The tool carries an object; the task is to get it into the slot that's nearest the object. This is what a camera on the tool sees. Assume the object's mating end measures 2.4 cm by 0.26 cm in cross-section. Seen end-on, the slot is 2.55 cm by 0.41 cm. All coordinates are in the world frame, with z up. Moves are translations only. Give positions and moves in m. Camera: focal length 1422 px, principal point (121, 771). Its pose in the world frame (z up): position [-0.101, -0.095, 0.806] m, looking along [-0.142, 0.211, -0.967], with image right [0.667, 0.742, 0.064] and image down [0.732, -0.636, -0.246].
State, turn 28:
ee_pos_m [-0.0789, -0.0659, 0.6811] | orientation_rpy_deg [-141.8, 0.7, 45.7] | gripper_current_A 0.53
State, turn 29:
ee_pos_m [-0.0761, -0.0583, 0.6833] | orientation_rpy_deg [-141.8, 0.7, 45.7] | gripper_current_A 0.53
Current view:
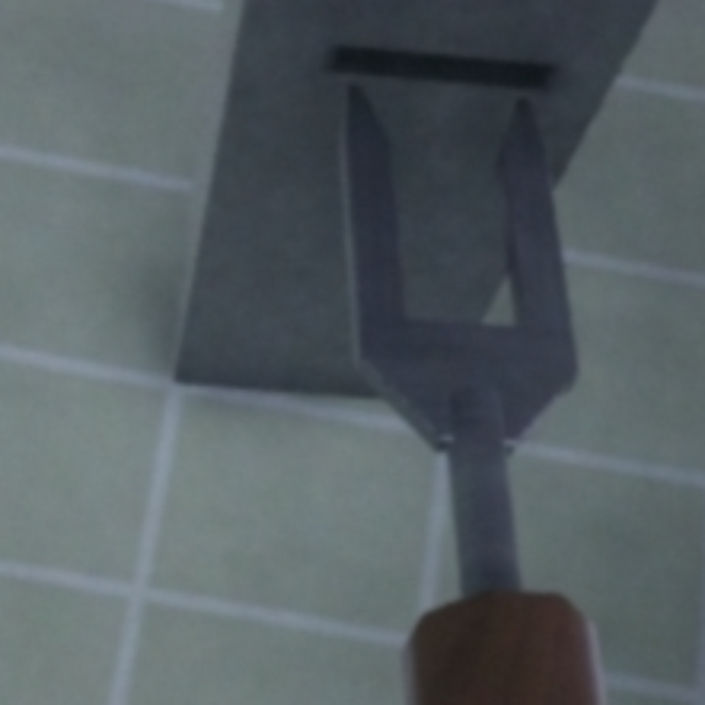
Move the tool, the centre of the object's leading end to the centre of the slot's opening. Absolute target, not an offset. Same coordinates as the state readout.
[-0.0781, -0.0565, 0.6852]
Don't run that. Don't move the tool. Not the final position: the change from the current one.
[0.0000, 0.0000, 0.0000]
